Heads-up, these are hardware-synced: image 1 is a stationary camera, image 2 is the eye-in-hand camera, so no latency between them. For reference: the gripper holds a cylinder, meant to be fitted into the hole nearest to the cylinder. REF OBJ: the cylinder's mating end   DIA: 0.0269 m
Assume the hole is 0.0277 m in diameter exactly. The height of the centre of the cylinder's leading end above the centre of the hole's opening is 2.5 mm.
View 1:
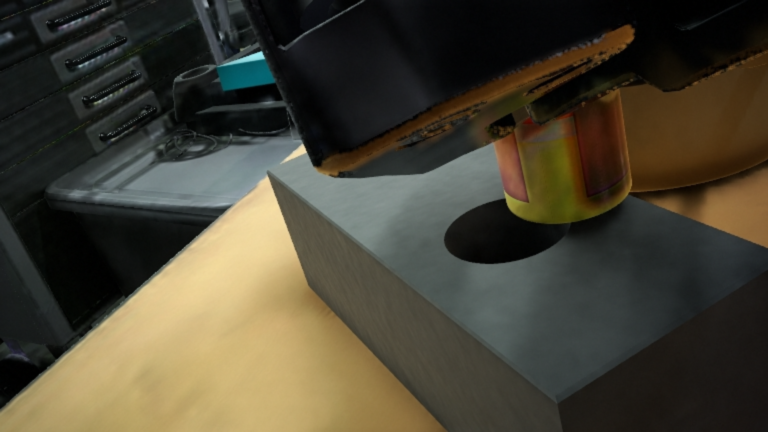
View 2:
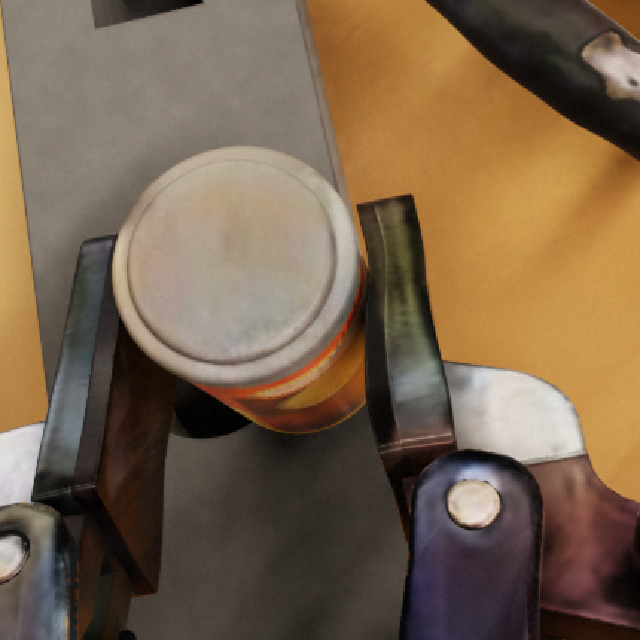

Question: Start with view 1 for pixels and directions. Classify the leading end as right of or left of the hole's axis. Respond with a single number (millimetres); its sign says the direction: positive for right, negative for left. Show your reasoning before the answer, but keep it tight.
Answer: Leading end at [568, 194], hole at [506, 228]
Gap along the axis ≈ 2.5 mm
Pushed straight in, it lands at [569, 203]
Its miss has a component of 67.1 px right
Scale that way ≈ 4.66 px/mm
Offset = 67.1 / 4.66 = 14.4 mm
Answer: 14.4
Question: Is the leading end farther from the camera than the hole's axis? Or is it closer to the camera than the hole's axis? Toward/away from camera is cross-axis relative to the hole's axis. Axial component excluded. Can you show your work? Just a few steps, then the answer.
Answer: View 1: leading end at [568, 194], hole at [506, 228]
View 2: leading end at [300, 345], hole at [204, 348]
Let g be the gap along the axis, d the offset away from view 1's camera, and s the offset to the right in view 1
s ≈ 14.4 mm
In view 1 it looks 4.6 mm out along the axis: 0.87 g + 0.5 d - 0.03 s = 4.6
In view 2 it looks -9.1 mm across the axis (down is positive): -0.97 d - 0.26 s = -9.1
Solving: g = 2.6 mm, d = 5.5 mm
Answer: Farther
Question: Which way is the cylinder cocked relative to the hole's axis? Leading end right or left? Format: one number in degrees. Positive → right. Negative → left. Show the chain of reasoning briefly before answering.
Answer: Leading end at [568, 194]
10 mm back along its center line: [561, 153]
If it were straight, that would be at [561, 153]
The difference has a component of 0.7 px left
At about 4.85 px/mm, that's 0.7 / 4.85 = 0.1 mm
Its rear end leans asin(0.1 / 10) = 1° that way, so its leading end points right
Answer: 1
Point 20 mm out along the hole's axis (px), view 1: [488, 145]
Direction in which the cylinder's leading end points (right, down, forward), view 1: [0.27, 0.86, 0.44]
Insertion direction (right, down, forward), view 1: [0.25, 0.86, 0.45]
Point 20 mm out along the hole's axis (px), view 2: [171, 323]
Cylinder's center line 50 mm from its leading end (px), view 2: [230, 257]
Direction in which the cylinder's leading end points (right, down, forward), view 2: [0.12, 0.31, 0.94]
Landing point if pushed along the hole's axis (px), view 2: [303, 347]
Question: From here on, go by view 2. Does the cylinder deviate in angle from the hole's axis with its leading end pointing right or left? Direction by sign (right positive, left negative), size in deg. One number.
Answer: 1
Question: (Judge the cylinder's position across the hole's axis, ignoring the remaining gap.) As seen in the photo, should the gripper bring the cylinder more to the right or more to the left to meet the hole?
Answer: It should bring it more to the left.
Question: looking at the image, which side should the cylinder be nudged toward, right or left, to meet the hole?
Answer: left
